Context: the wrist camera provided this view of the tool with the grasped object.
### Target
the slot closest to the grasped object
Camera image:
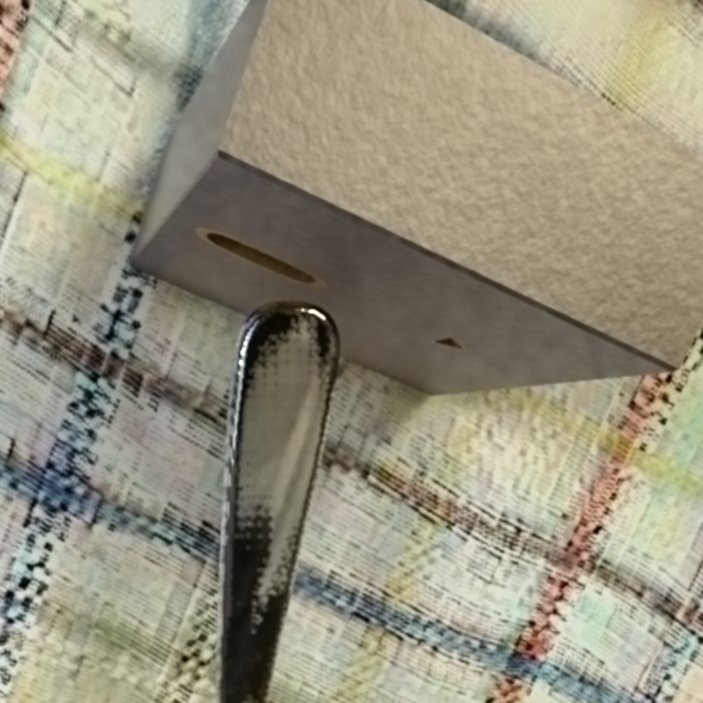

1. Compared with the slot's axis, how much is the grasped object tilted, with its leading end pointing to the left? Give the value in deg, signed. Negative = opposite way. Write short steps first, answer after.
Leading end at [294, 300]
50 mm back along its center line: [257, 583]
If it were straight, that would be at [192, 575]
The difference has a component of 66.1 px to the right
At about 5.22 px/mm, that's 66.1 / 5.22 = 12.7 mm
Its rear end leans asin(12.7 / 50) = 15° that way, so its leading end points to the left
=> 15
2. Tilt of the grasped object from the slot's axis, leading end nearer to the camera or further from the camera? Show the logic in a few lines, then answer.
If it were straight, the grasped object would be seen about 75° from end-on
It's seen about 85° from end-on
Its rear end leans 85 - 75 = 10° further from the camera, so its leading end points nearer to the camera
=> nearer
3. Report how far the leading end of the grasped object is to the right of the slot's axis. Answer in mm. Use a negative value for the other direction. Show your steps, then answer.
Leading end at [294, 300], slot at [261, 259]
Gap along the axis ≈ 4.0 mm
Pushed straight in, it lands at [303, 276]
Its miss has a component of 45.7 px to the right
Scale that way ≈ 5.87 px/mm
Offset = 45.7 / 5.87 = 7.8 mm
=> 7.8
